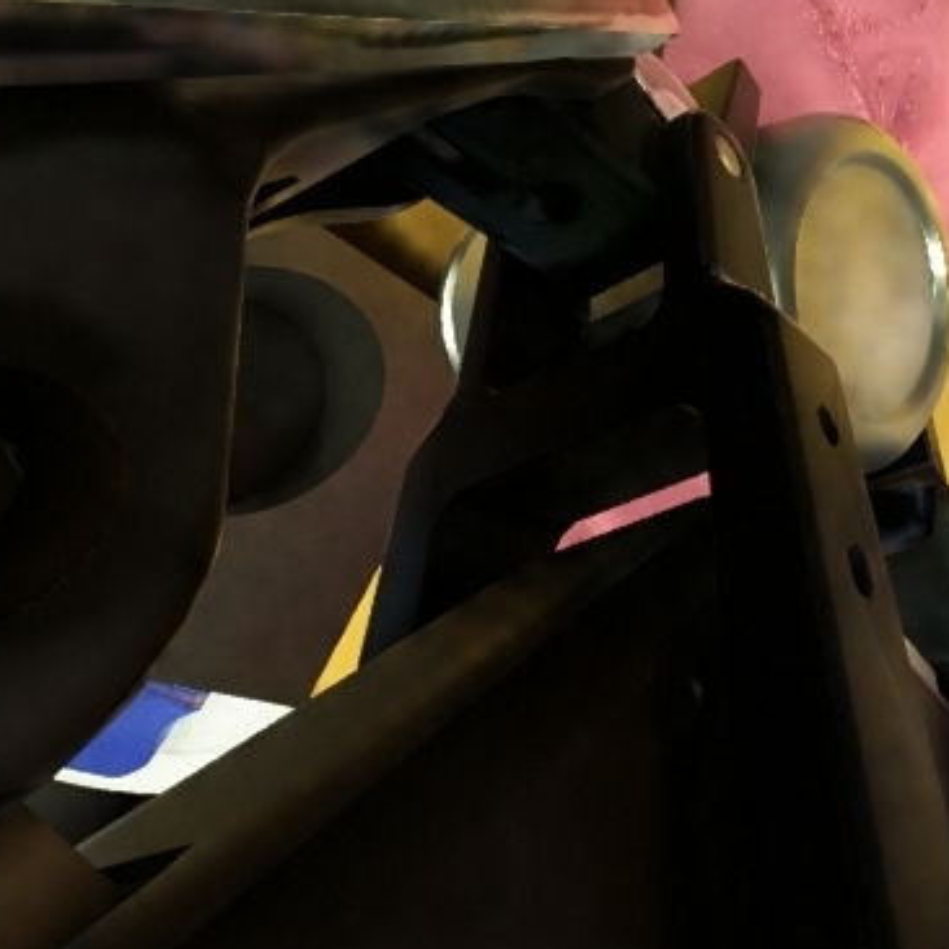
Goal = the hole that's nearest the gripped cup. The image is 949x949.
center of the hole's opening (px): (256, 384)
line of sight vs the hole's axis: 20°
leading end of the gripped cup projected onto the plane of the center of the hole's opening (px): (373, 361)
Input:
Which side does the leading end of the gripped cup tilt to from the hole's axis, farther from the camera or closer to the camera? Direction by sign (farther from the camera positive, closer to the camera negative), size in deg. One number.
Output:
12
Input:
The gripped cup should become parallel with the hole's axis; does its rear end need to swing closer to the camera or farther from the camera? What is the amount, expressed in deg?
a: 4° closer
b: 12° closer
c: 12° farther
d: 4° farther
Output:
c
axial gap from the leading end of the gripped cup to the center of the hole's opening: 0.0861 m
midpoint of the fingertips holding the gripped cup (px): (789, 226)
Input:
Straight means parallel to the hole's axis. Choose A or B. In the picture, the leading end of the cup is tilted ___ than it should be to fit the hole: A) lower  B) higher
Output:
B
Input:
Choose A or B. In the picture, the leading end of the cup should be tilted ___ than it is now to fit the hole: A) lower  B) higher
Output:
A
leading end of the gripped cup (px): (572, 306)
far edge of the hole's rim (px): (382, 349)
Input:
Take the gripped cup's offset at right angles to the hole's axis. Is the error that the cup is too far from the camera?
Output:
Yes
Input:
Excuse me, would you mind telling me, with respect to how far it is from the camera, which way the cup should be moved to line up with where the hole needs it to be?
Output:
Nearer the camera
